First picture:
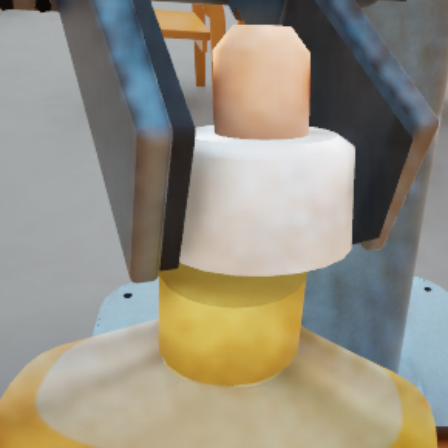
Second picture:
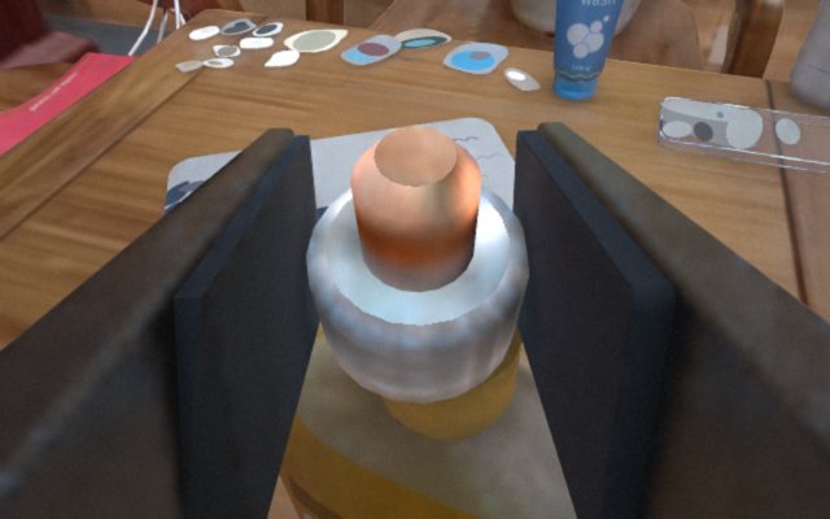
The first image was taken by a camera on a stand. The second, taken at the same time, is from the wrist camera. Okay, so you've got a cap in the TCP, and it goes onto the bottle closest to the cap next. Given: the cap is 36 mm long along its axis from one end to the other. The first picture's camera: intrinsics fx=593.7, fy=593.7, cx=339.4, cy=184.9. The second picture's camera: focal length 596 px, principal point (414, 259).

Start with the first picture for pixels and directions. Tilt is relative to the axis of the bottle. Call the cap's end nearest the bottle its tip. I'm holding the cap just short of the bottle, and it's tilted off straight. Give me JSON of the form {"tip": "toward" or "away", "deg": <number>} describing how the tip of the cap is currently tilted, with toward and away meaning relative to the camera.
{"tip": "toward", "deg": 10.4}
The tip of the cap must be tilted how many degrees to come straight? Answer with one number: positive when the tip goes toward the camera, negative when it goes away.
-10.4°
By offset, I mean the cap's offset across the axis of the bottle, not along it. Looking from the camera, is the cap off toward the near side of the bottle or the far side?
Far side
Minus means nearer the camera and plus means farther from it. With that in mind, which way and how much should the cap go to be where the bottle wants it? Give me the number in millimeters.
-1.6 mm
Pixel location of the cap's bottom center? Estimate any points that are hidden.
(261, 242)
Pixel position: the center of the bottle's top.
(234, 265)
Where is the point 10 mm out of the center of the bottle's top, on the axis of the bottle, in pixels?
(238, 212)
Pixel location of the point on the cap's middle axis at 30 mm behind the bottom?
(262, 65)
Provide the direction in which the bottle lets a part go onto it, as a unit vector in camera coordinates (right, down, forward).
[-0.12, 0.92, 0.38]
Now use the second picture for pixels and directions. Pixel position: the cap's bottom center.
(419, 311)
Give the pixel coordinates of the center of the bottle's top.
(447, 325)
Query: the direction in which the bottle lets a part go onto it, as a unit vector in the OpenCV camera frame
[0.03, 0.71, 0.71]
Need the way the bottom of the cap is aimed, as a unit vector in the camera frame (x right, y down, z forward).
[0.02, 0.56, 0.83]
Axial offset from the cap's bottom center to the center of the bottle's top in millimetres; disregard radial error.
3.8 mm
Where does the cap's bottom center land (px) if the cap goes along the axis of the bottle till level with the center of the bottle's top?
(419, 326)
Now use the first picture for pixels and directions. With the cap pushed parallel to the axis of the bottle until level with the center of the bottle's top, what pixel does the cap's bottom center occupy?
(260, 262)
